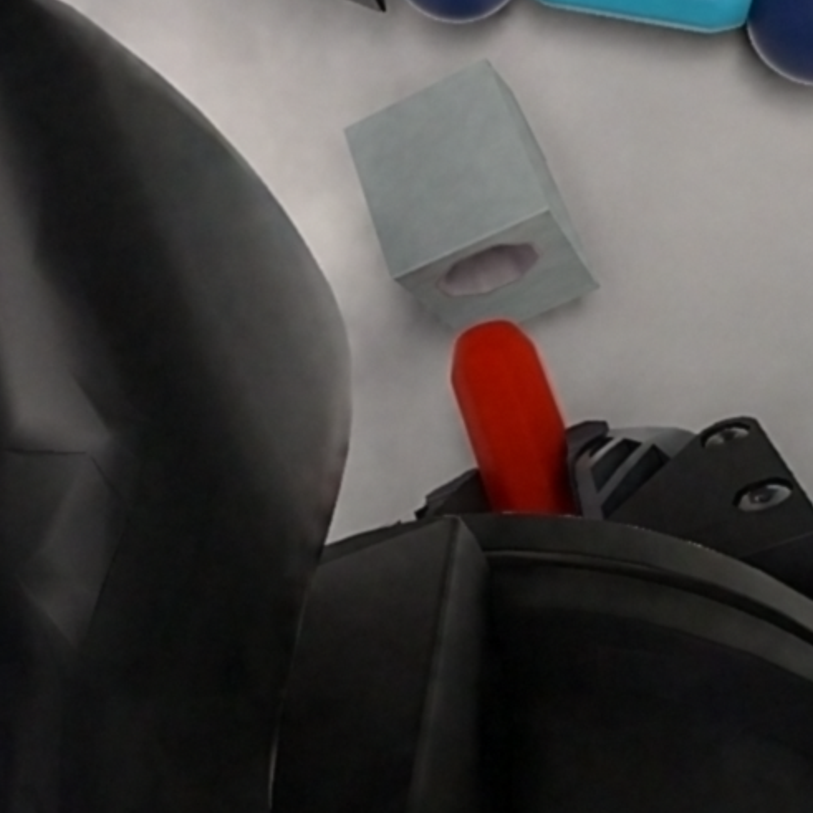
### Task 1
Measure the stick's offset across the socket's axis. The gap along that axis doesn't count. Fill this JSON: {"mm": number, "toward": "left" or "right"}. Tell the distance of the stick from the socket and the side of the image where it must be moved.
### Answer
{"mm": 5.5, "toward": "right"}
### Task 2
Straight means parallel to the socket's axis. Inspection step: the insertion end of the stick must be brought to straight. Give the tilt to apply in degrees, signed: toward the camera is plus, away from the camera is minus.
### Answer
2.6°
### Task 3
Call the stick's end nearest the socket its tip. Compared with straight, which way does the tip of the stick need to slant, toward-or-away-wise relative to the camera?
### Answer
Toward the camera
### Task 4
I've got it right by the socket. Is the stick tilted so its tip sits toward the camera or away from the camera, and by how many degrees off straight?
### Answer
Tip away from the camera, 2.6°
